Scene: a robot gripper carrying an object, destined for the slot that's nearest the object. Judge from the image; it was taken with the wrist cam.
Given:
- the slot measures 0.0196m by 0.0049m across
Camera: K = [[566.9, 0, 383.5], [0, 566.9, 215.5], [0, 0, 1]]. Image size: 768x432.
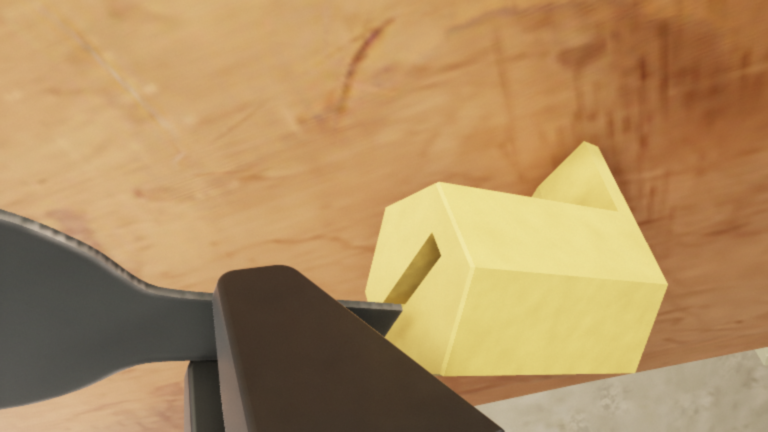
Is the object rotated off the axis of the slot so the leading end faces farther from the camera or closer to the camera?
Closer
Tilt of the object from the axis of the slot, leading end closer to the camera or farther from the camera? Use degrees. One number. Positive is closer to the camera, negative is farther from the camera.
3
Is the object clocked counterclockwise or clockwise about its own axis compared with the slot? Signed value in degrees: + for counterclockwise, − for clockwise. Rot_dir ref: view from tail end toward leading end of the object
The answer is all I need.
-2
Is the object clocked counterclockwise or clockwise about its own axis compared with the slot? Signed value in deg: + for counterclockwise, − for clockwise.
-2
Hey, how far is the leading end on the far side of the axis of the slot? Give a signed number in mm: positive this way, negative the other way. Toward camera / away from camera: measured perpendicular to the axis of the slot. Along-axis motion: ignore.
1.2
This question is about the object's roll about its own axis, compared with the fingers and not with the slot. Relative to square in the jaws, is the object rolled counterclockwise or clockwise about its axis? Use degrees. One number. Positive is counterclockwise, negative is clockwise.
-1
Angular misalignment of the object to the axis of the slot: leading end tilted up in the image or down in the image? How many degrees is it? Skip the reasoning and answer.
Up, 1°
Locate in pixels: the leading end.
(386, 330)
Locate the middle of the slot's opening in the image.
(409, 281)
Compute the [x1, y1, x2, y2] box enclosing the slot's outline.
[382, 231, 441, 326]
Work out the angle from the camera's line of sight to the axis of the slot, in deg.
60°
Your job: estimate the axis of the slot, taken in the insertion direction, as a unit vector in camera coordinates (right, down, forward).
[0.89, 0.11, 0.45]
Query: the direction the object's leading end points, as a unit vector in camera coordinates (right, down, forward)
[0.91, 0.09, 0.40]
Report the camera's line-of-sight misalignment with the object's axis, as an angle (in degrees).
65°
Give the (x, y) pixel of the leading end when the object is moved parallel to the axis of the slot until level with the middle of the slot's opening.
(403, 331)
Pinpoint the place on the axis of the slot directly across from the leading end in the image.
(391, 280)
